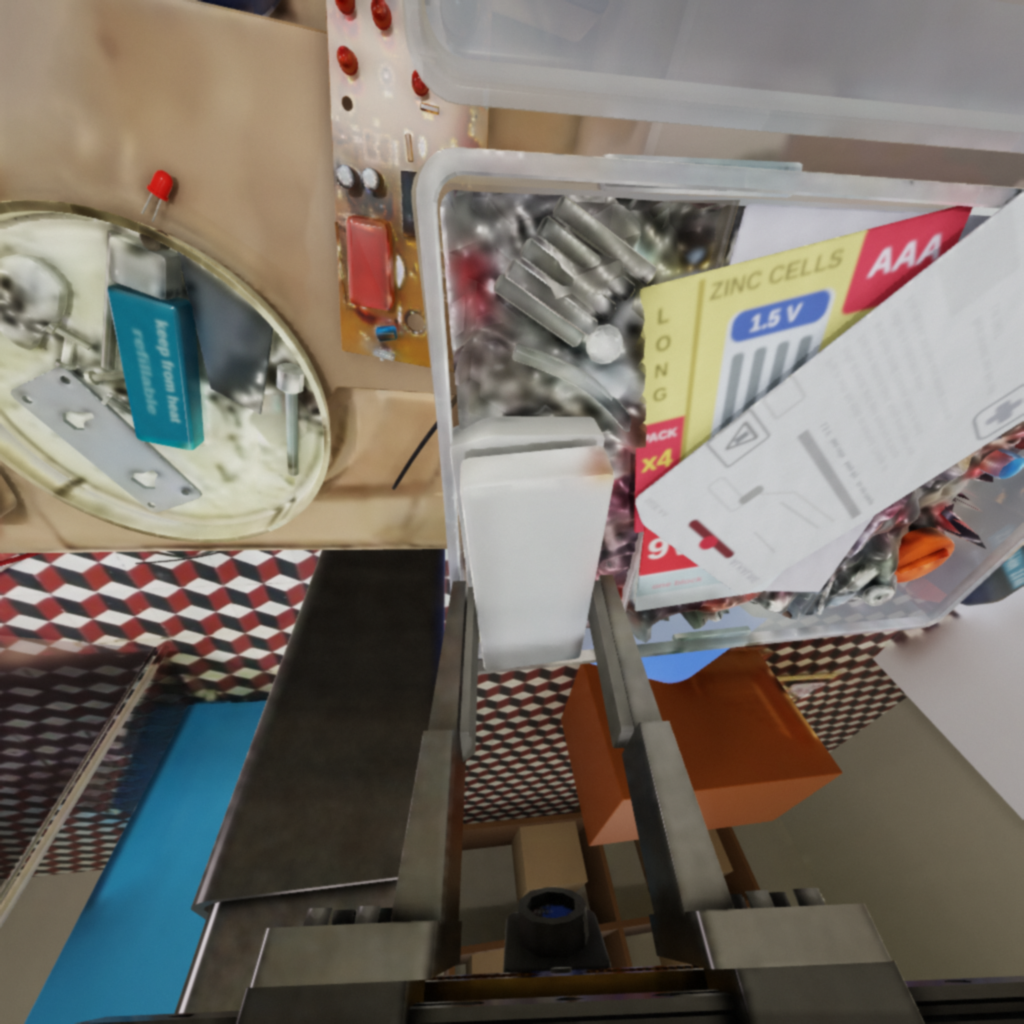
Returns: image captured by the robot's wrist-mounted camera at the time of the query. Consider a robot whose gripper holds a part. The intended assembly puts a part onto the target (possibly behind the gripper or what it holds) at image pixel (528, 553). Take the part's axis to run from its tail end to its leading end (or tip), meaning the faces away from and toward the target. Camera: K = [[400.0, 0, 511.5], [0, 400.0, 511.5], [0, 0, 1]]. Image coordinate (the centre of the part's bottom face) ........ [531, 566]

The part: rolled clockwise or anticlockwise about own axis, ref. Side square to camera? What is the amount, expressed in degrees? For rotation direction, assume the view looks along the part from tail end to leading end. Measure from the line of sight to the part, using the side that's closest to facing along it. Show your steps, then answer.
Across its leading end, its midline runs from [474, 573] to [587, 560]
Square to the camera, that would run from [475, 578] to [587, 554]
So it's rolled about 9° clockwise
Final answer: clockwise, 9°
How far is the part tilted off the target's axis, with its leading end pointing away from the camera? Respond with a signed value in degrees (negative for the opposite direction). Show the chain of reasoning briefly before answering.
Leading end at [531, 566]
10 mm back along its center line: [537, 593]
If it were straight, that would be at [537, 591]
The difference has a component of 1.6 px further from the camera
At about 2.26 px/mm, that's 1.6 / 2.26 = 0.7 mm
Its tail end leans asin(0.7 / 10) = 4° that way, so its leading end points nearer to the camera
Final answer: -4
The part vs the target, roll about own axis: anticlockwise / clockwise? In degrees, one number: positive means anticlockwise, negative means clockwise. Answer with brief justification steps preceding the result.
Across its leading end, its midline runs from [474, 573] to [587, 560]
Matched to the target, that would run from [474, 572] to [587, 560]
So it's rolled about 1° anticlockwise
Final answer: 1
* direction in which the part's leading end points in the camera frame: [-0.13, -0.66, 0.74]
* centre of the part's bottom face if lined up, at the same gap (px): [531, 566]
